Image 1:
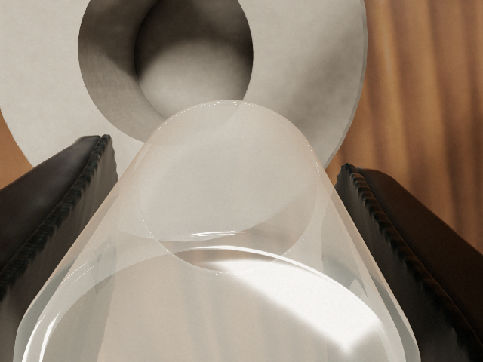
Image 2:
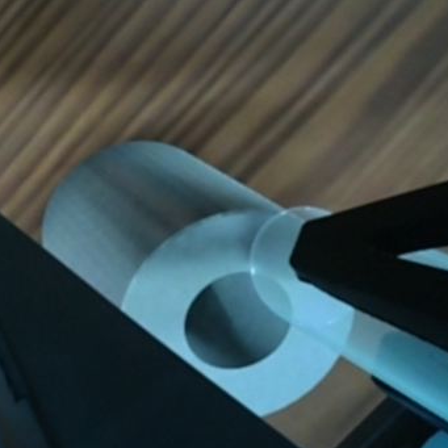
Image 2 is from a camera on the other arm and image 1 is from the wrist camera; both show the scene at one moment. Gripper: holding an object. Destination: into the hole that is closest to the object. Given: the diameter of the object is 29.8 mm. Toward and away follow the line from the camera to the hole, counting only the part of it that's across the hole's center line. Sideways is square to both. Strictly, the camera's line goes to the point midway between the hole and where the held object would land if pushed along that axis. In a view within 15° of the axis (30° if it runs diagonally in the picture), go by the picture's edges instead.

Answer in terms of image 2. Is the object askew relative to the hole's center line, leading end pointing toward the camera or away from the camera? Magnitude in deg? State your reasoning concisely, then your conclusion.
Leading end at (307, 265)
10 mm back along its center line: (351, 286)
If it were straight, that would be at (352, 295)
The difference has a component of 5.3 px toward the camera
At about 3.67 px/mm, that's 5.3 / 3.67 = 1.4 mm
Its rear end leans asin(1.4 / 10) = 8° that way, so its leading end points away from the camera
So: away, 8°
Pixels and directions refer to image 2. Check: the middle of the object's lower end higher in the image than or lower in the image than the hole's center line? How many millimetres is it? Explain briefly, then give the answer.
Leading end at (307, 265), hole at (238, 321)
Gap along the axis ≈ 8.6 mm
Pushed straight in, it lands at (274, 243)
Its miss has a component of 84.1 px up in the image
Scale that way ≈ 3.65 px/mm
Offset = 84.1 / 3.65 = 23.0 mm
So: higher, 23.0 mm
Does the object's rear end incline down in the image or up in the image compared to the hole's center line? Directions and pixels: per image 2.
up
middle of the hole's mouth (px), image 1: (163, 56)
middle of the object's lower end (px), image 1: (227, 193)
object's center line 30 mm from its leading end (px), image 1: (221, 312)
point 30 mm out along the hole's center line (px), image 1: (70, 46)
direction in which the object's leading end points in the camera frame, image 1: [-0.01, -0.35, 0.94]
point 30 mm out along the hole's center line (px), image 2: (362, 432)
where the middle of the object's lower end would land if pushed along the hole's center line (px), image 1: (236, 180)
